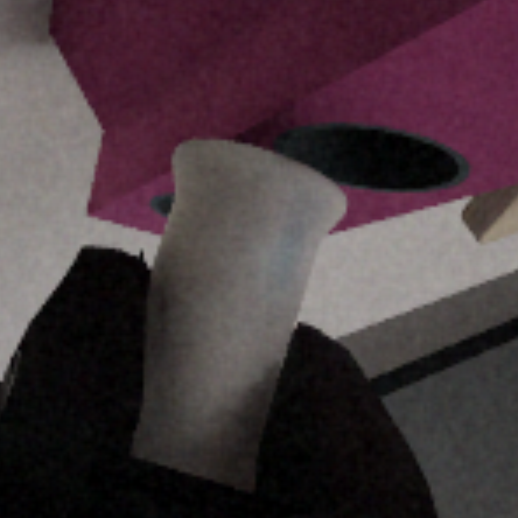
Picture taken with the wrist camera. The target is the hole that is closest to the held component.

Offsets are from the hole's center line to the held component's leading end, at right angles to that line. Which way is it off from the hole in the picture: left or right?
Left
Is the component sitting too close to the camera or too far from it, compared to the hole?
Too close
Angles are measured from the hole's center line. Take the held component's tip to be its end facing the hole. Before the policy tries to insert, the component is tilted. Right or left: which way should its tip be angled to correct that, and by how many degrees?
Left, 7 degrees
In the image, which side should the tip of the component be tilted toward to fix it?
Left
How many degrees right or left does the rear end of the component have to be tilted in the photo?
7° right.
